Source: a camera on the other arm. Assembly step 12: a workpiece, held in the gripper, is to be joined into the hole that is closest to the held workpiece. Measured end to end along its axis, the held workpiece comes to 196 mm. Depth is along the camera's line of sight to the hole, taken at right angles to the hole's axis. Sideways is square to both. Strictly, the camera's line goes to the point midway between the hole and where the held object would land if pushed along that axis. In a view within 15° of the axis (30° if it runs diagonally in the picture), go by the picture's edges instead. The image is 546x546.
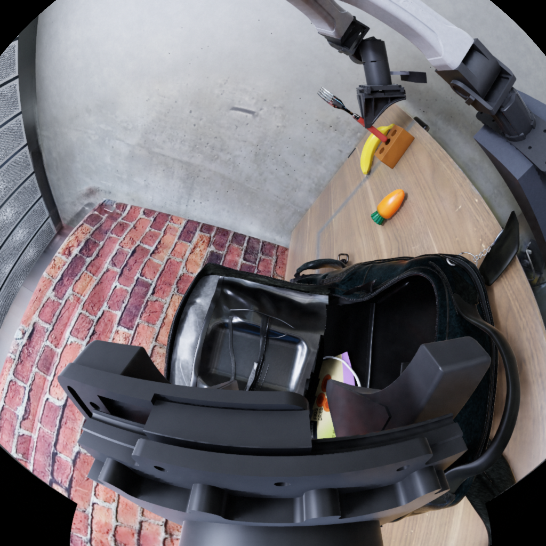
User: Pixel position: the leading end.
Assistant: (386, 140)
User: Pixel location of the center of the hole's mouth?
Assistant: (387, 141)
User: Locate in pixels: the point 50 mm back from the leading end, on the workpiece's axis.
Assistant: (370, 127)
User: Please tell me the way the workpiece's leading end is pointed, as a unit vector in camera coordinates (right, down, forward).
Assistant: [0.85, 0.45, 0.26]
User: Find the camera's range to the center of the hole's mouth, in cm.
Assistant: 62.5 cm
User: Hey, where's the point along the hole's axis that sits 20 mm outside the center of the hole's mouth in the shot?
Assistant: (381, 137)
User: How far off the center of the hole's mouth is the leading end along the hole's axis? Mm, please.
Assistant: Can't tell exactly at this size: about 0 to 53 mm. A closer look would settle it.
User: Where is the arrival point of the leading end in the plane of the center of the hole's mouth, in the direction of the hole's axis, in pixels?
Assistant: (387, 141)
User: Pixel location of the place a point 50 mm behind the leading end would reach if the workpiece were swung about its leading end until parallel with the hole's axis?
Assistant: (370, 129)
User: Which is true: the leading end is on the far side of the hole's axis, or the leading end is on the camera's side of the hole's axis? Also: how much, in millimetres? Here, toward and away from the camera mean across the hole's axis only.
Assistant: Can't tell exactly from this view: somewhere between 16 mm to the camera's side and 8 mm to the far side. I'd look again from closer, or from another side.
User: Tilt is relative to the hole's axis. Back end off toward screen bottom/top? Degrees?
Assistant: Toward screen top, 5.3°
